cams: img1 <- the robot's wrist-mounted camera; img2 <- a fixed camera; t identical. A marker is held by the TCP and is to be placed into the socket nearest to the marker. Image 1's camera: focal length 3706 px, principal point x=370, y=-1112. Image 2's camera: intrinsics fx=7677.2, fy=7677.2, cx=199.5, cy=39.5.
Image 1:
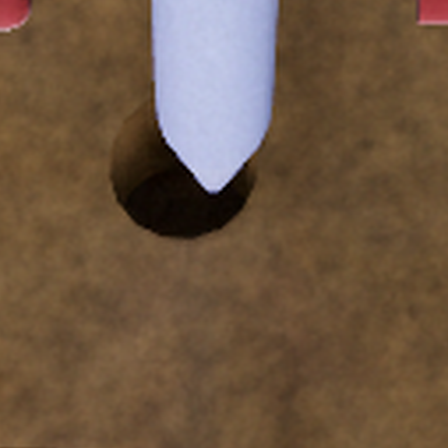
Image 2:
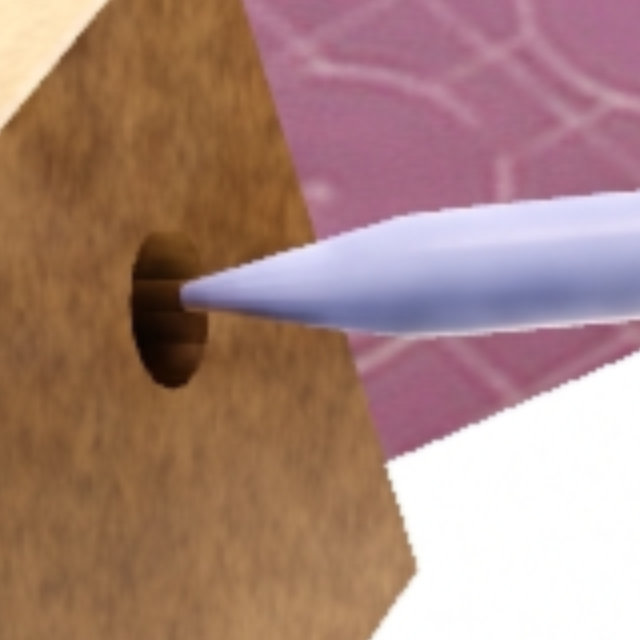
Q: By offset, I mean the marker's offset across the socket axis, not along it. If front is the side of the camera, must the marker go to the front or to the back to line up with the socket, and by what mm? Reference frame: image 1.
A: To the back, 1.9 mm.
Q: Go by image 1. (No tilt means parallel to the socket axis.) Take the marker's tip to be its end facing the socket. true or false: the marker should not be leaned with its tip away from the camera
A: true
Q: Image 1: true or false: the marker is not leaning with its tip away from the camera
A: false
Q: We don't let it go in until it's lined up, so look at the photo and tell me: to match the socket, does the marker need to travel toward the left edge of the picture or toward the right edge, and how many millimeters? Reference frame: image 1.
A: Toward the left edge, 1.9 mm
